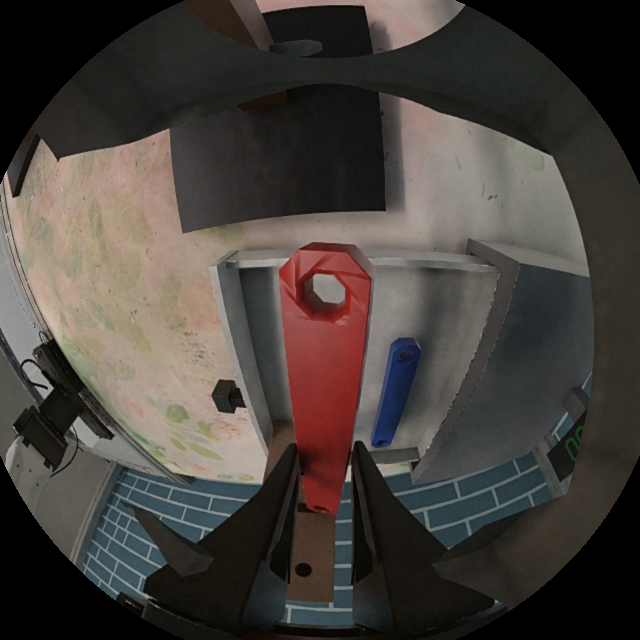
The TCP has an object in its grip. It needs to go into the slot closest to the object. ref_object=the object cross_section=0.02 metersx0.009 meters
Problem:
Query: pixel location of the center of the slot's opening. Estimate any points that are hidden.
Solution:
(308, 505)
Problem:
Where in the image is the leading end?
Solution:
(323, 507)
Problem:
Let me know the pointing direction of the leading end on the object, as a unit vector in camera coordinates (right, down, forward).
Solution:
[0.00, 0.88, 0.47]
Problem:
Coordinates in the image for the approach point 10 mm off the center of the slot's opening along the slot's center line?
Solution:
(307, 502)
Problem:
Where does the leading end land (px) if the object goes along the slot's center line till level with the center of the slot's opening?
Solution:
(323, 509)
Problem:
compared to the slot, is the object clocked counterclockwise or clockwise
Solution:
clockwise
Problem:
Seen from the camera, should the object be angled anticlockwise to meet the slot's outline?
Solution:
Yes
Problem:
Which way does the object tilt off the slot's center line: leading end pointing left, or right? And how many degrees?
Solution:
1° left
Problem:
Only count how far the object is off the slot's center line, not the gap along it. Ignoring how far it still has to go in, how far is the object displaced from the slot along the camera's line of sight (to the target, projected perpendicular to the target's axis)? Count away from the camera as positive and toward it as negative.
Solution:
-5 mm
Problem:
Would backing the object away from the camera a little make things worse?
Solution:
No
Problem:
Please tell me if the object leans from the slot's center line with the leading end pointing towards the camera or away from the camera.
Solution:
Towards
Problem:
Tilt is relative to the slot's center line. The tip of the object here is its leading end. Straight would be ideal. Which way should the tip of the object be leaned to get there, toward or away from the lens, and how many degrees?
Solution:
Away from the lens, 2°
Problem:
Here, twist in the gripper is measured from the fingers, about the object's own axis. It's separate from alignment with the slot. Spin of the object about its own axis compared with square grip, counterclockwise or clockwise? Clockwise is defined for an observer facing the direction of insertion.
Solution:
Clockwise
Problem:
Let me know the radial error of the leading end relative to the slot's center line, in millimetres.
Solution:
11
